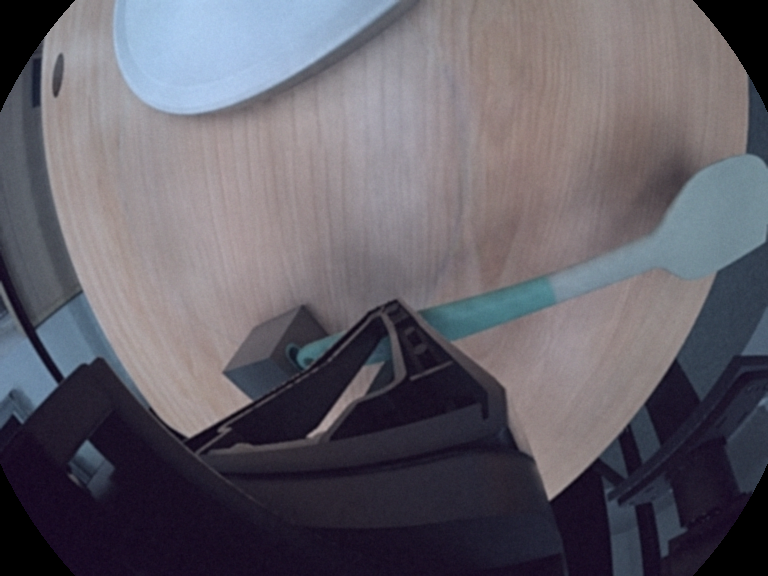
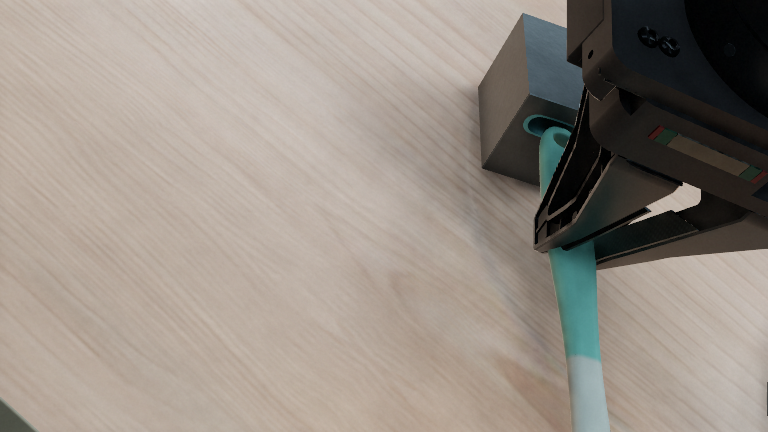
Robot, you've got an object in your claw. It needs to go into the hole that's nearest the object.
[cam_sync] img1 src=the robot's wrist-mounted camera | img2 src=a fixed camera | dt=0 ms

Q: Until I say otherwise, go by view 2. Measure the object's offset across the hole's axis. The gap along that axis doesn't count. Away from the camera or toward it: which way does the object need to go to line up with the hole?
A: away
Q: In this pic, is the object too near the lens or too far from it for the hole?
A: Too near
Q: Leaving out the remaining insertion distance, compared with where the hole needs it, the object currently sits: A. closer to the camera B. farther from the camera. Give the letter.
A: A
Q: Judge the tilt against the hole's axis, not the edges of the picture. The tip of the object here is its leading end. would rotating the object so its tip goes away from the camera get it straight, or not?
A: no
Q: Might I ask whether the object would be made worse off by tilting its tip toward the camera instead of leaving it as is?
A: No
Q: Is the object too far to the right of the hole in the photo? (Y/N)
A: Y
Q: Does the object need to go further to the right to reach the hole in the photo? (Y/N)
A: N
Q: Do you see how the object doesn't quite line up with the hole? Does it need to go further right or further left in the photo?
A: It needs to go further left.
